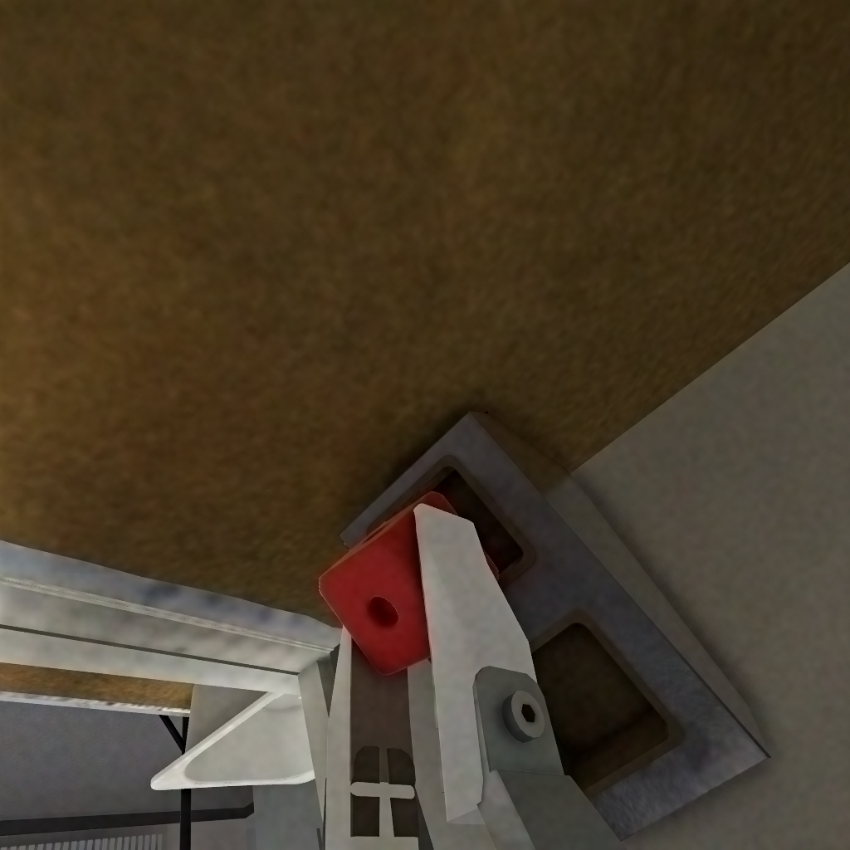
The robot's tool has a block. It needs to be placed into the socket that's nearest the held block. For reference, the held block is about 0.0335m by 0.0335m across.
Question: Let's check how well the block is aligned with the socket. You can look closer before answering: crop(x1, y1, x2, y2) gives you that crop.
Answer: crop(320, 410, 570, 660)
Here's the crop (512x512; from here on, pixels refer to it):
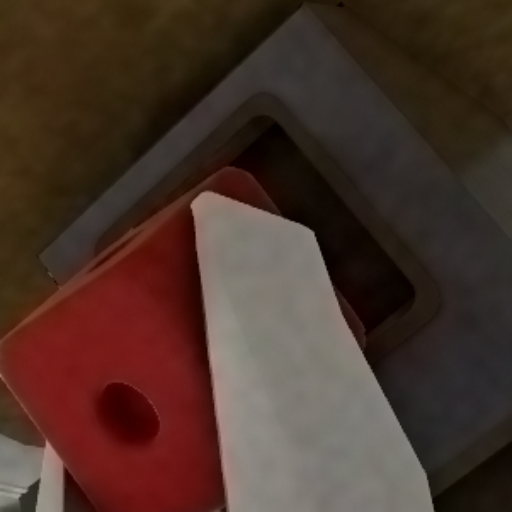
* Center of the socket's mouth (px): [255, 273]
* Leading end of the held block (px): [235, 288]
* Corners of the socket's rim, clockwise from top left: [106, 252], [264, 105], [424, 298], [246, 441]
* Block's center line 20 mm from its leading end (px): [175, 359]
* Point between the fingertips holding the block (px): [178, 284]
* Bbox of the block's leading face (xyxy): [108, 154, 377, 410]
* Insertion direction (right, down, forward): [0.37, 0.01, 0.93]
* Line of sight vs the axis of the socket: 23.0 degrees
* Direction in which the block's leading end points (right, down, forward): [0.44, -0.27, 0.86]
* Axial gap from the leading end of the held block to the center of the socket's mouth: 10.1 mm
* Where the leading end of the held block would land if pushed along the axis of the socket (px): [256, 274]
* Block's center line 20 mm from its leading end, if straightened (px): [184, 320]
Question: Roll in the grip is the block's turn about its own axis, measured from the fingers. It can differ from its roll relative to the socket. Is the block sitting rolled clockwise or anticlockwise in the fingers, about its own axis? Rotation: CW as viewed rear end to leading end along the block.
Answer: Clockwise
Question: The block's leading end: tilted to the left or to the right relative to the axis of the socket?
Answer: Right
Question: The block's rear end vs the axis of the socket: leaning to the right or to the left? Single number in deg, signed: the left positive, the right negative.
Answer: 5.2
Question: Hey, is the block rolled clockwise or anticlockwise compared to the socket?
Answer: Clockwise
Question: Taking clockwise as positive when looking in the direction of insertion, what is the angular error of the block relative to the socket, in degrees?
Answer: 7.6°
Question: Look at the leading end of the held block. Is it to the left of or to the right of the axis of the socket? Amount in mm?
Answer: Right, 0.1 mm
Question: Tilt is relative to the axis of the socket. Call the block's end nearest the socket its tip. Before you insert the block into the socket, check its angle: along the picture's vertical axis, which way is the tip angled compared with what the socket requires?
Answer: Up
